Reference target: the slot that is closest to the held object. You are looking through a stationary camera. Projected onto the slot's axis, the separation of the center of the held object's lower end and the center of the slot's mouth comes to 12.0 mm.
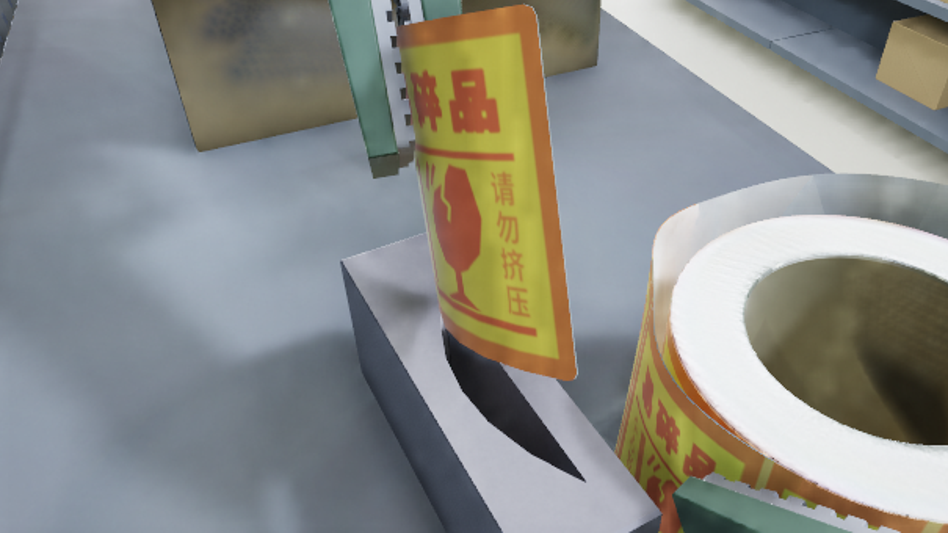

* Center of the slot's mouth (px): (484, 381)
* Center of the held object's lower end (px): (479, 336)
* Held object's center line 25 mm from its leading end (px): (457, 194)
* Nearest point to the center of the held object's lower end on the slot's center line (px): (481, 333)
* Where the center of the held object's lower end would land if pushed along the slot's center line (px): (481, 383)

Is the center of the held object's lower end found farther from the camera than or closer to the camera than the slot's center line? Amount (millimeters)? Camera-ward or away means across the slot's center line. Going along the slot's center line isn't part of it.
0.6 mm closer

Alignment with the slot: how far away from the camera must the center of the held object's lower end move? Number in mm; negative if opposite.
+0.6

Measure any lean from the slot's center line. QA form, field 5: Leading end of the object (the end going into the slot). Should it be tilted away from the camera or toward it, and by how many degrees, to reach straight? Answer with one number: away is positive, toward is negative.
22°

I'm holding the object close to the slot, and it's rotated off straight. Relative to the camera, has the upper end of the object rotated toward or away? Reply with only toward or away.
away

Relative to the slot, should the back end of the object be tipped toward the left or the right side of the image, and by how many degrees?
Toward the right side, 5 degrees
